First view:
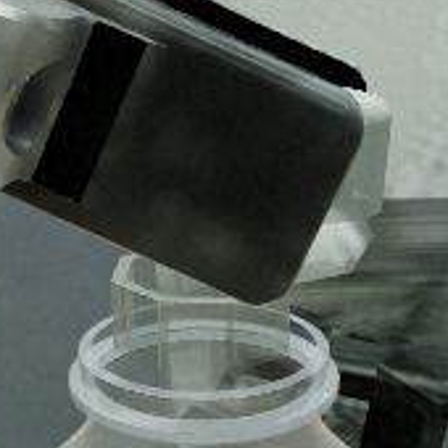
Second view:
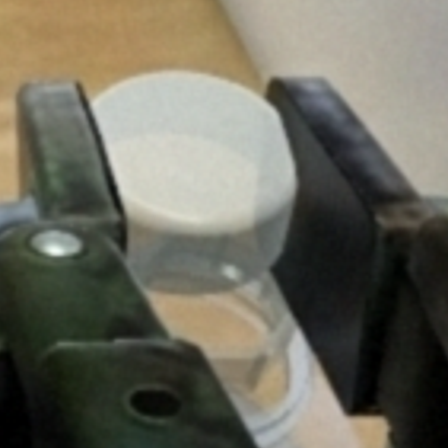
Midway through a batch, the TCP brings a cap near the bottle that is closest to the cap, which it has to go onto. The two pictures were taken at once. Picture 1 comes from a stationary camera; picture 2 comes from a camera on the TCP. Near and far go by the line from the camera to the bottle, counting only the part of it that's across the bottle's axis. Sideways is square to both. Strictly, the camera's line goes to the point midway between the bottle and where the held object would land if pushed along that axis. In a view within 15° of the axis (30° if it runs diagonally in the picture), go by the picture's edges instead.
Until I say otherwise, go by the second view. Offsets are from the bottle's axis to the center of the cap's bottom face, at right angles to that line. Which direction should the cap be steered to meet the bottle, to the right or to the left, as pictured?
It should be steered to the right.
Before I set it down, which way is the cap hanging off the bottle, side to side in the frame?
Left
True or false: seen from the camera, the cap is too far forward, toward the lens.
False
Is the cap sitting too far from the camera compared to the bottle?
Yes
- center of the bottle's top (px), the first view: [202, 270]
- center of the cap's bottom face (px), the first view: [263, 197]
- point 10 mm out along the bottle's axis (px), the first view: [202, 180]
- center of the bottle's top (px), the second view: [216, 288]
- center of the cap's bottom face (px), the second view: [176, 210]
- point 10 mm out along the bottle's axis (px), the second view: [237, 235]
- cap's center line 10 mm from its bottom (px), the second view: [186, 149]
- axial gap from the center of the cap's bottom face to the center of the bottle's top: 6.8 mm
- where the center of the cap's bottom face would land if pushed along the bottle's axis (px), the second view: [164, 246]
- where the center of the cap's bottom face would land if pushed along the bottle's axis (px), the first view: [262, 256]
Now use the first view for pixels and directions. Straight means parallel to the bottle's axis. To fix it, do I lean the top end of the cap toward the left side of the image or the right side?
Left side
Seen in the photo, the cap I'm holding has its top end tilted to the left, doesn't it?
No
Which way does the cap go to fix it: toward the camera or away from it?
Toward the camera, 4.6 mm.
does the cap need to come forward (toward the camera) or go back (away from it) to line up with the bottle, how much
forward, 4.6 mm
